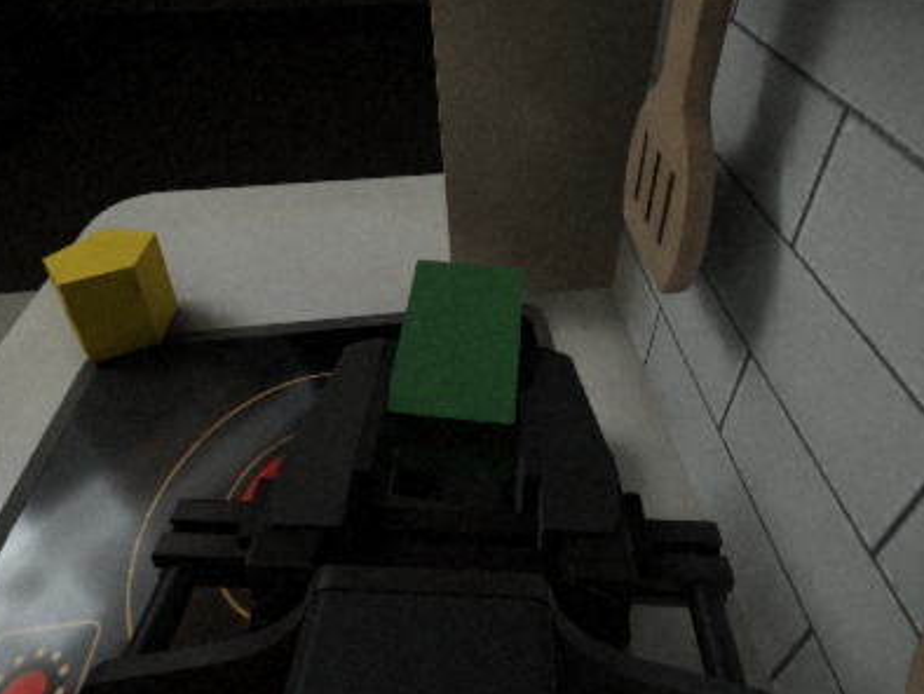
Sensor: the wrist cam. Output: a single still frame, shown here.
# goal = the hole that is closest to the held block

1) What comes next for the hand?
Tilt the held block's back end 13 degrees to the far side, pivoting on its bottom. Roll it 3 degrees clockwise, as seen from its back end. Move the held block 2 mm left and 6 mm to the far side. Then push it straight in.
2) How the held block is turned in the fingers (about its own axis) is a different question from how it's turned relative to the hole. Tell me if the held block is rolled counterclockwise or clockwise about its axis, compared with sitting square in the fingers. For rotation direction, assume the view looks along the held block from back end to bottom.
clockwise
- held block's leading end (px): x=464, y=401
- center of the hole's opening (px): x=458, y=432
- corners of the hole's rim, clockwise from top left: x=425, y=368, x=515, y=380, x=499, y=510, x=390, y=493
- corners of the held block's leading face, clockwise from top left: x=428, y=333, x=518, y=342, x=508, y=481, x=402, y=470
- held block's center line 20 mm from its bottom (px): x=462, y=369
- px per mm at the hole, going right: 3.3
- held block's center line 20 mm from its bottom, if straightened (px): x=463, y=353
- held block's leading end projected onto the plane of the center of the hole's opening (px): x=466, y=449
